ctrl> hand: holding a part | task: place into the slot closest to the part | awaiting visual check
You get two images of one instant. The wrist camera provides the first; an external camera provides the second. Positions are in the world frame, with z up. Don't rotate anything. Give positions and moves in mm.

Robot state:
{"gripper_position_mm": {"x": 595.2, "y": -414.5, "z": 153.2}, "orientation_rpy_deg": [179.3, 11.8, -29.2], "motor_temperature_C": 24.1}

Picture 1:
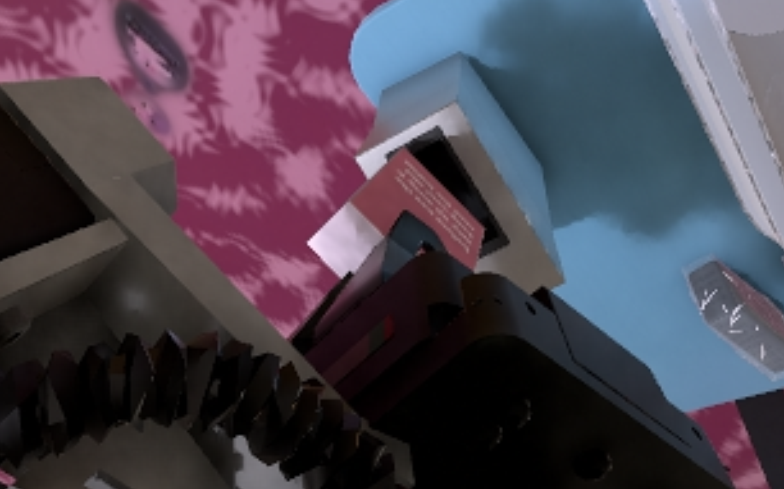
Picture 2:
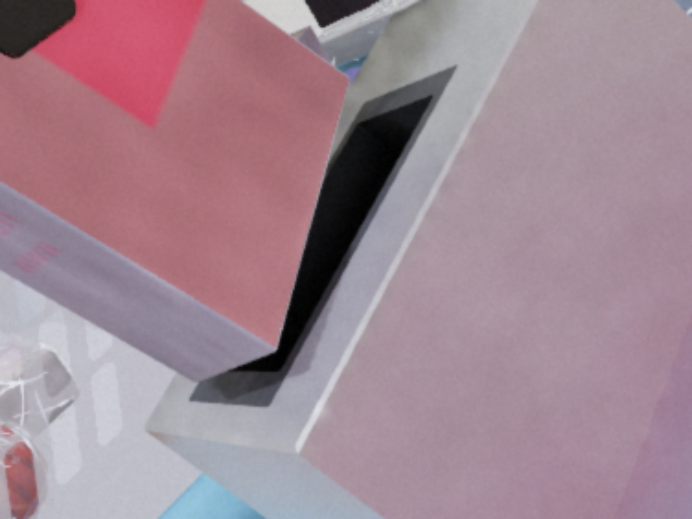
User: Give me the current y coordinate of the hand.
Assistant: -414.5 mm

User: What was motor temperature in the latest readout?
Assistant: 24.1 C
